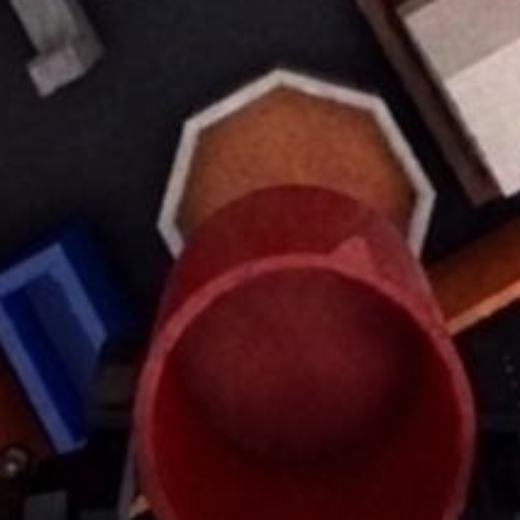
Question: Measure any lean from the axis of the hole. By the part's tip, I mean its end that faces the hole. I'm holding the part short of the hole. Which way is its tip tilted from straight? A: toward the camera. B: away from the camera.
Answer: B
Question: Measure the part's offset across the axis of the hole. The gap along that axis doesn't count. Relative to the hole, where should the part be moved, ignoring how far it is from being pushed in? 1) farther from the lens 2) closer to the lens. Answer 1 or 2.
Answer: 2
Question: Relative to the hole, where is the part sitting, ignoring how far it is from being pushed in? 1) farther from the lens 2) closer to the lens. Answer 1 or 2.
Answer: 1
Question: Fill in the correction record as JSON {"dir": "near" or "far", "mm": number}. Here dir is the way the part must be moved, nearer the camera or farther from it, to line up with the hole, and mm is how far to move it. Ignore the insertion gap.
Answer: {"dir": "near", "mm": 6.2}
